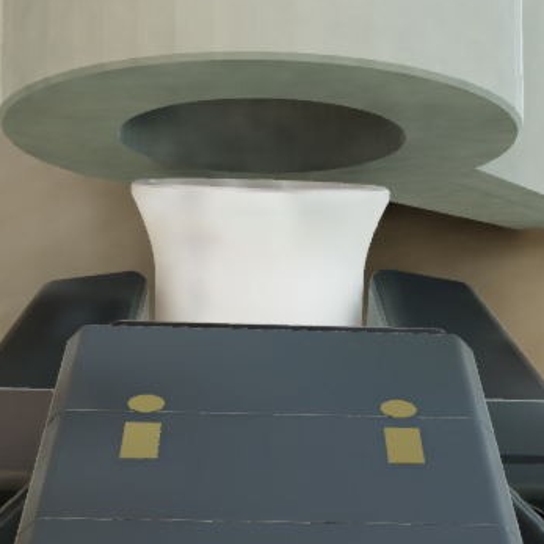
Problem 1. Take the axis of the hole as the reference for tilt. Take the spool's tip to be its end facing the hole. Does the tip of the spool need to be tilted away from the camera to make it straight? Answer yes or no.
yes

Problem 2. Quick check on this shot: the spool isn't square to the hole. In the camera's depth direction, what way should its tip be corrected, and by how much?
Away from the camera, 15°

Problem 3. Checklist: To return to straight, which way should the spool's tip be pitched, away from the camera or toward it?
The tip should be pitched 15° away from the camera.

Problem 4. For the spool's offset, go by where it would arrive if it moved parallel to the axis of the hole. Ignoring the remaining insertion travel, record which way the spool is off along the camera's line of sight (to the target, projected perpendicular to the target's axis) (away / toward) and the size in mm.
Away, 2.5 mm

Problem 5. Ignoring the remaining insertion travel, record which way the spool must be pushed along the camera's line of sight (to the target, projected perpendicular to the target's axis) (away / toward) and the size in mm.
Toward, 2.5 mm
